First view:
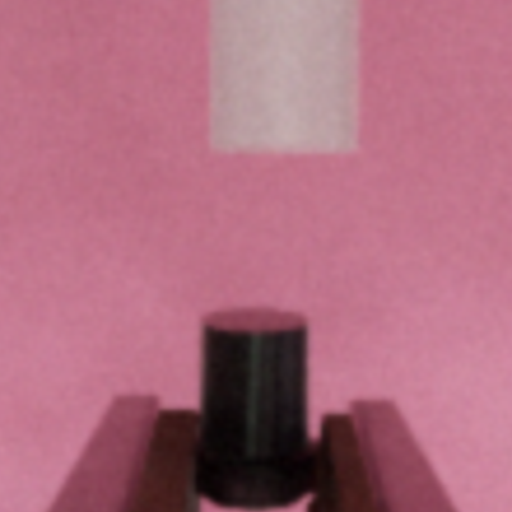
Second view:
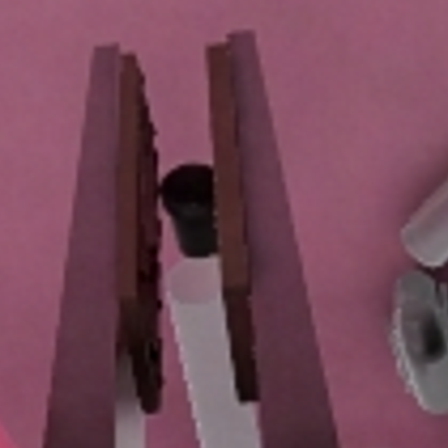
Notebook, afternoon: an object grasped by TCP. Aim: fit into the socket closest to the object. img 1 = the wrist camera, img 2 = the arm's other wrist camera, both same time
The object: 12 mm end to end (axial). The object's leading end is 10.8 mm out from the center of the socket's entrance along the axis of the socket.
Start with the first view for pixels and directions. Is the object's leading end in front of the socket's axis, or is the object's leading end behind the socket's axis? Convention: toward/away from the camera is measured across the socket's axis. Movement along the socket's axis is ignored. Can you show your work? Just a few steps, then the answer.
The first view: leading end at (254, 319), socket at (283, 148)
The second view: leading end at (201, 240), socket at (197, 279)
Let g be the gap along the axis, d the offset away from the first view's camera, and s the offset to the right in the first view
s ≈ -1.8 mm
In the first view it looks 11.0 mm out along the axis: 1.0 g - 0.06 d = 11.0
In the second view it looks 5.2 mm out along the axis: 0.67 g + 0.74 d + 0.07 s = 5.2
Solving: g = 10.8 mm, d = -2.6 mm
So: In front
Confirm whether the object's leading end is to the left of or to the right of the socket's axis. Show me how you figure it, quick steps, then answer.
Leading end at (254, 319), socket at (283, 148)
Gap along the axis ≈ 10.8 mm
Pushed straight in, it lands at (254, 151)
Its miss has a component of 28.8 px to the left
Scale that way ≈ 15.84 px/mm
Offset = 28.8 / 15.84 = 1.8 mm
So: Left
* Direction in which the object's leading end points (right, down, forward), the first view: [0.01, -0.93, -0.36]
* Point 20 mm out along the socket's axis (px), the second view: (178, 184)
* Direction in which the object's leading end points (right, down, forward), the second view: [0.07, 0.75, 0.66]
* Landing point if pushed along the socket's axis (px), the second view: (210, 290)
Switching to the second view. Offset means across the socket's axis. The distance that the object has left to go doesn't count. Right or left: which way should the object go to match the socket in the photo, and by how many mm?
Left, 1.6 mm
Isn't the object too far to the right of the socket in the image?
Yes
